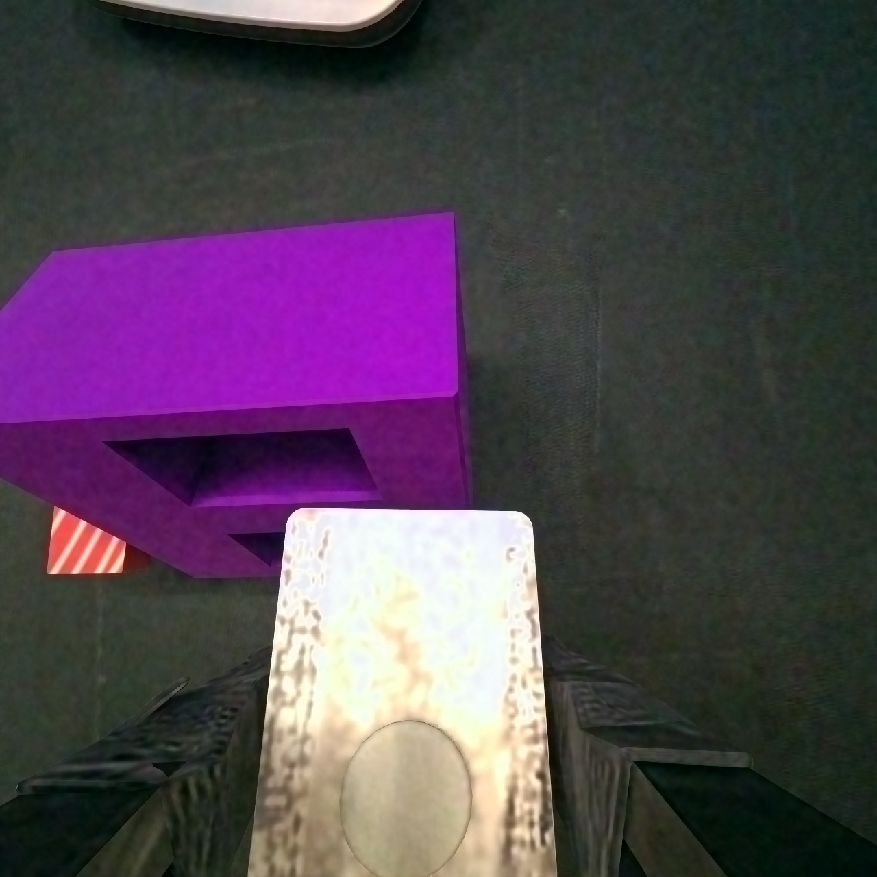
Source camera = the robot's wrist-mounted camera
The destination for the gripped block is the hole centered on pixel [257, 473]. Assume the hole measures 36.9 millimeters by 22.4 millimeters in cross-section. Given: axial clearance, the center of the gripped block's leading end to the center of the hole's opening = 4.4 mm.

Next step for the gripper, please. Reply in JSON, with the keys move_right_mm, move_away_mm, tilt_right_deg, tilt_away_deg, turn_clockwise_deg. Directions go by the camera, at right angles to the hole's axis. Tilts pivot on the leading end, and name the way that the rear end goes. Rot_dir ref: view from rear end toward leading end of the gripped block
{"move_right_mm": -26.2, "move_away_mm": -1.3, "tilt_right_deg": -4, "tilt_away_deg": -15, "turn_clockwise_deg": -10}
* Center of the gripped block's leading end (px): (411, 520)
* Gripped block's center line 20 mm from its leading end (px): (408, 648)
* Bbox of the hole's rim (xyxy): [101, 428, 383, 507]
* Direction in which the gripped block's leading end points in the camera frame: [0.01, -0.95, 0.33]
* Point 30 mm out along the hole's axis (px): (198, 685)
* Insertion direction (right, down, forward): [0.01, -0.83, 0.56]
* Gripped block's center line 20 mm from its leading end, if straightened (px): (405, 647)
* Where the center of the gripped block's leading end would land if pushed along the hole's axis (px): (412, 497)
